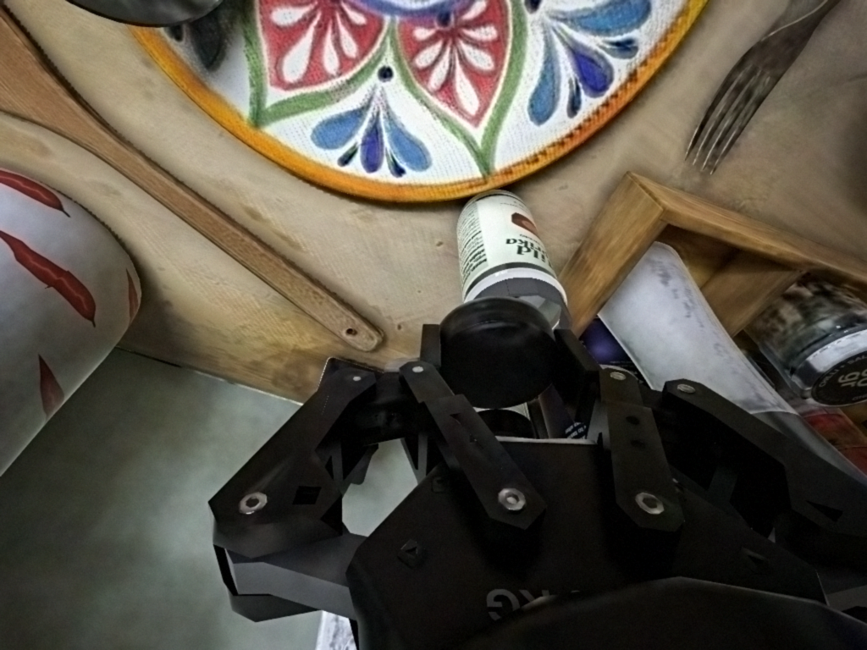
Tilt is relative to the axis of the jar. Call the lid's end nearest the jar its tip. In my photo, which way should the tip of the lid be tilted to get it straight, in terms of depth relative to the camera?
Toward the camera
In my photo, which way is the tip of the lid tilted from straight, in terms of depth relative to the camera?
Away from the camera
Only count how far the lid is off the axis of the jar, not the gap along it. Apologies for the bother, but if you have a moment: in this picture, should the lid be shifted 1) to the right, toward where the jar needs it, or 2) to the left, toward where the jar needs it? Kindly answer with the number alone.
1
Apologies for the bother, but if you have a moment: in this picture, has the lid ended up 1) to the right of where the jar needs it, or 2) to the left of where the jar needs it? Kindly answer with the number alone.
2
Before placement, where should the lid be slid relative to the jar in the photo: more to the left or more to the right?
It should be slid more to the right.
